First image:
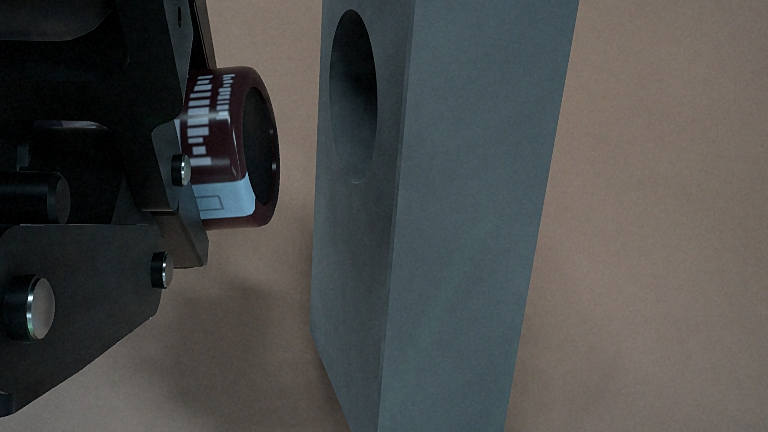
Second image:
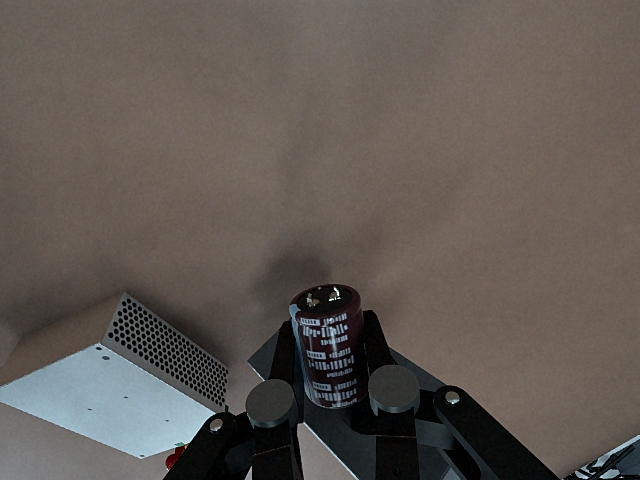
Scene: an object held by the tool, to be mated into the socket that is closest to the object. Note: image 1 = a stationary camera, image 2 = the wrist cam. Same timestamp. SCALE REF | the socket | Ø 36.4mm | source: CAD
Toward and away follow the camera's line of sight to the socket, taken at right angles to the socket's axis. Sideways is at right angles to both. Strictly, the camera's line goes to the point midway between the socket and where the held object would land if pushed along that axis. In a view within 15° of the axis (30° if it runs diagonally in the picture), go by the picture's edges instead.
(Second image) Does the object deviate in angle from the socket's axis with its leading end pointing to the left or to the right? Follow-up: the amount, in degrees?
17° left

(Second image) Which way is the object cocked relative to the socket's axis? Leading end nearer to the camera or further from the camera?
Nearer
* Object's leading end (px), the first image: (261, 146)
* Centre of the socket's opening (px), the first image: (350, 97)
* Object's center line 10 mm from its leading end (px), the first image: (212, 150)
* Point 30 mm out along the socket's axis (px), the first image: (206, 101)
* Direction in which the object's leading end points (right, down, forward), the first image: [0.99, -0.07, -0.12]
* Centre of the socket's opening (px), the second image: (371, 397)
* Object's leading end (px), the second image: (338, 385)
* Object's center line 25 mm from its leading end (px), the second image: (331, 340)
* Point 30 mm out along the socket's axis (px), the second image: (356, 367)
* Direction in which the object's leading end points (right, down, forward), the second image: [0.15, 0.94, 0.30]
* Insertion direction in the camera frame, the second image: [0.32, 0.71, 0.63]
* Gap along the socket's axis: 20.7 mm
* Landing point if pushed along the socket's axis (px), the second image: (349, 404)
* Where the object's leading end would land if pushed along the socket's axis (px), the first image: (362, 142)

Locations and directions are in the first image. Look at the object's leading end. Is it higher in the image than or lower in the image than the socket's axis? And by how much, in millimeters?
9.2 mm lower
